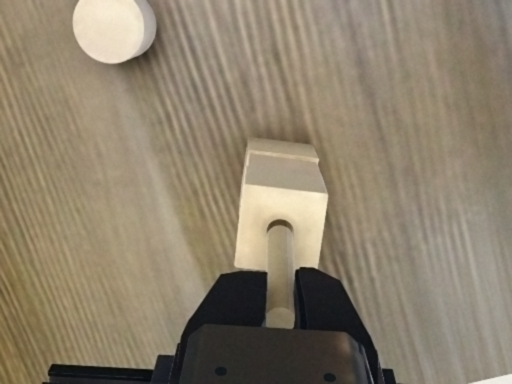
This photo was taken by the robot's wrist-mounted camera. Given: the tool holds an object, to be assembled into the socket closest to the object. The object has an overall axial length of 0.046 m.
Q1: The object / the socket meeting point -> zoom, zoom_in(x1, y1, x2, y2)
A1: zoom_in(220, 190, 320, 290)
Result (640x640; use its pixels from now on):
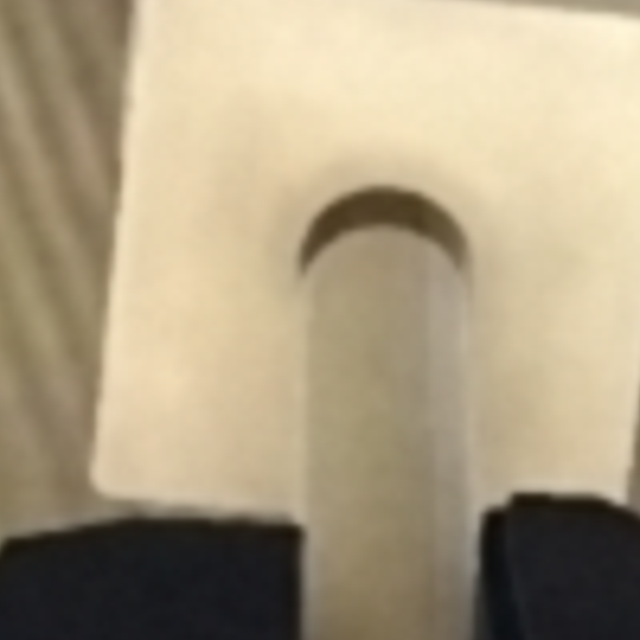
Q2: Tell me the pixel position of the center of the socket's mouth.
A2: (385, 272)
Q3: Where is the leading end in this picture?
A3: (382, 295)
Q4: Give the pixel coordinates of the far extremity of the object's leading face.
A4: (389, 366)
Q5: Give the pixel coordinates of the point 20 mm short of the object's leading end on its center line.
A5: (383, 498)
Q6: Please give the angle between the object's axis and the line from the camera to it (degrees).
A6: 29
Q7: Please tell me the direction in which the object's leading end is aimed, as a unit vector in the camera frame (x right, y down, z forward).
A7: [0.03, -0.42, 0.91]
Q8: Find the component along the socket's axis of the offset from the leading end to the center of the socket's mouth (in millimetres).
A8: 4.2
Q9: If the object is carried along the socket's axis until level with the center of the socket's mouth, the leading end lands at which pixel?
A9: (379, 266)
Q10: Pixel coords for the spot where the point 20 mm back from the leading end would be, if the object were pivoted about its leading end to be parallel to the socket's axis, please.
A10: (396, 444)
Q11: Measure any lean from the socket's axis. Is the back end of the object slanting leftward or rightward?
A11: It slants leftward.
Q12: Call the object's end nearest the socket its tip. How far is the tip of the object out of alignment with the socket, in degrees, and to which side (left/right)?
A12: 3 degrees, right
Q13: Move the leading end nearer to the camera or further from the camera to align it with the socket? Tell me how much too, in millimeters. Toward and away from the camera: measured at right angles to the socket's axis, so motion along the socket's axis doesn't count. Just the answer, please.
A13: 0.3 mm further
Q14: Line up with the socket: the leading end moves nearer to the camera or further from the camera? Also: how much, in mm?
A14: 0.3 mm further
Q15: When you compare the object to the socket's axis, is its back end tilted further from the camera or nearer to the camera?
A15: further
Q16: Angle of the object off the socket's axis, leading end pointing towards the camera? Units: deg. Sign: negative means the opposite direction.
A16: 8
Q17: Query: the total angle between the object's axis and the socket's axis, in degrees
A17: 8
